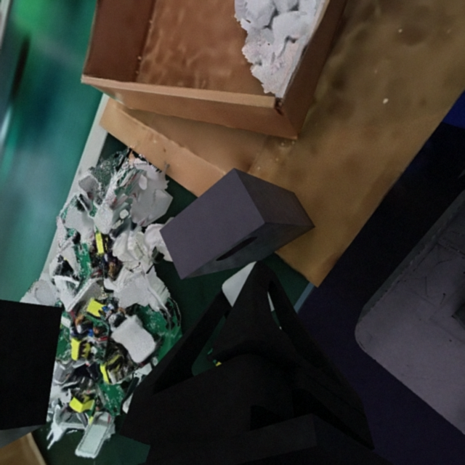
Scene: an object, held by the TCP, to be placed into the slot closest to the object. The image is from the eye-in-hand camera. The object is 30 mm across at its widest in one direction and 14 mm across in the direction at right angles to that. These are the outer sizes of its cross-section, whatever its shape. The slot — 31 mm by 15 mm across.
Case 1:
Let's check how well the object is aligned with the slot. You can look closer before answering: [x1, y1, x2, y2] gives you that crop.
[190, 210, 290, 310]
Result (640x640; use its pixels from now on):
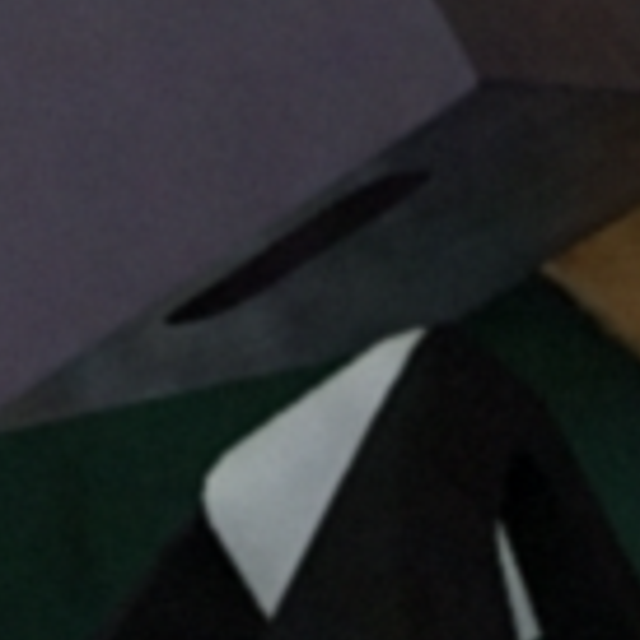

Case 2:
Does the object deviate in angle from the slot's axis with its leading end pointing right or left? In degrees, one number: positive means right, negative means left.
-5

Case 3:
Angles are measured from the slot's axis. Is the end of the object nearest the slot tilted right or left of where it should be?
left

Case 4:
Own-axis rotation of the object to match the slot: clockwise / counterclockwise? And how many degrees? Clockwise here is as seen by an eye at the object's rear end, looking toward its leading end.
counterclockwise, 4 deg

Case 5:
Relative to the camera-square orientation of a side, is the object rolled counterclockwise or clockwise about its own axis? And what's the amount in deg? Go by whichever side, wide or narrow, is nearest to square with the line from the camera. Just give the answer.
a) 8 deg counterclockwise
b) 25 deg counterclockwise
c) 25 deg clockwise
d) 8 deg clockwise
b

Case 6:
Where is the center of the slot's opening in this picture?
(296, 250)

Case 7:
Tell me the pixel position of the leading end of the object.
(312, 395)

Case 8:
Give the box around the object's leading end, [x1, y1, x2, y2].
[199, 319, 426, 468]

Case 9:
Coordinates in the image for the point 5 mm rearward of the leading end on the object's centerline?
(340, 438)

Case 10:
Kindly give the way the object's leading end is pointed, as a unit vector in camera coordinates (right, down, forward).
[-0.52, -0.81, 0.26]

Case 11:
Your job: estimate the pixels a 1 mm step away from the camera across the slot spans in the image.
2.1

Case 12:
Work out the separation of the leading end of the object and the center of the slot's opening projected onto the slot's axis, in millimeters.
13.7 mm

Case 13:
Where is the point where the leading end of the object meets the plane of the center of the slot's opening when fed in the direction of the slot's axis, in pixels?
(249, 272)
